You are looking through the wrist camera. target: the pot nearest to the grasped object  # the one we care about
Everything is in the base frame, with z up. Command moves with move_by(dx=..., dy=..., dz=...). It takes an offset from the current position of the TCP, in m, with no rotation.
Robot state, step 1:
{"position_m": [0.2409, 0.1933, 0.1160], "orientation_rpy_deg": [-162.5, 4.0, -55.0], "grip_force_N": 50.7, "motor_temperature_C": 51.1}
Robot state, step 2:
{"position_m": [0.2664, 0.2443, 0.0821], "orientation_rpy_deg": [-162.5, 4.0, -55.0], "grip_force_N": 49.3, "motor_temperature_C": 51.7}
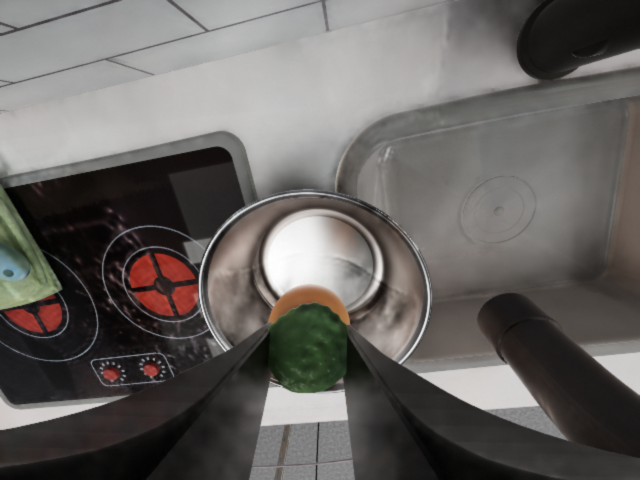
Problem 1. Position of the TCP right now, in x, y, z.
[0.2664, 0.2443, 0.0821]

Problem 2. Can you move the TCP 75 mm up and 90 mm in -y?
move_by(dx=0.0000, dy=-0.0900, dz=0.0750)
